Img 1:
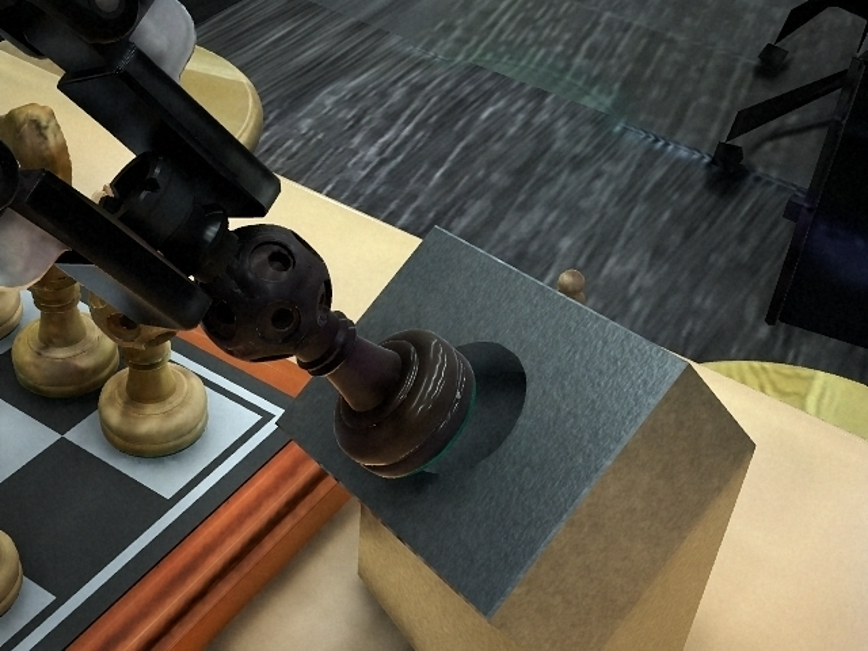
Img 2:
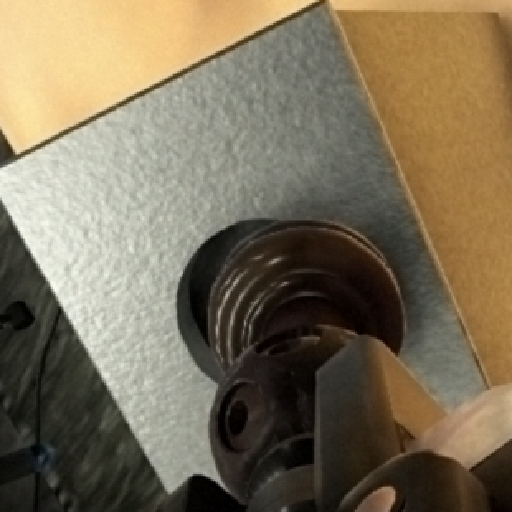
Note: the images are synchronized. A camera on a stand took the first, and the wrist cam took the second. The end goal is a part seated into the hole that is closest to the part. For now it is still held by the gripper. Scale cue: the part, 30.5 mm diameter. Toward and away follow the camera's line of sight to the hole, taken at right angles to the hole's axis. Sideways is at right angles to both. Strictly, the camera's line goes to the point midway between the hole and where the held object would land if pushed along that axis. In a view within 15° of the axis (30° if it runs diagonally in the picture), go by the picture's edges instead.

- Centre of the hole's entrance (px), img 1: (461, 405)
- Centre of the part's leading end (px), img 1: (420, 415)
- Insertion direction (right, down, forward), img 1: [0.54, 0.51, 0.67]
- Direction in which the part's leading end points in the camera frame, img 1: [0.63, 0.54, 0.56]
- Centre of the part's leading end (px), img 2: (305, 309)
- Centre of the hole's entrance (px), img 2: (268, 313)
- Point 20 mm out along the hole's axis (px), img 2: (256, 342)
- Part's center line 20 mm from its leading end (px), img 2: (308, 355)
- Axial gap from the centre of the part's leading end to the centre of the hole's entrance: 6.9 mm
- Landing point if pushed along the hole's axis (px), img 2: (307, 300)
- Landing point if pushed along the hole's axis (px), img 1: (438, 430)
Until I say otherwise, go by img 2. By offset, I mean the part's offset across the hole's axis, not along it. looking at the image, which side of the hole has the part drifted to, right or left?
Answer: right
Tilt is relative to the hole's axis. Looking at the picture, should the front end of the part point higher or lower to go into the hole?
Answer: lower
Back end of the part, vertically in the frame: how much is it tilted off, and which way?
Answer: 7°, down
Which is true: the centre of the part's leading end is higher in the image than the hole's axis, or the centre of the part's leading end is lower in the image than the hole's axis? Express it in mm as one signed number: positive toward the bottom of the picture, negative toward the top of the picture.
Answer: -2.2
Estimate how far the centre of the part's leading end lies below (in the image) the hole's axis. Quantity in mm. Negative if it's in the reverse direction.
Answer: -2.2
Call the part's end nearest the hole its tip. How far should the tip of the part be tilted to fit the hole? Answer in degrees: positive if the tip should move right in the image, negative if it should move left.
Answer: +5°
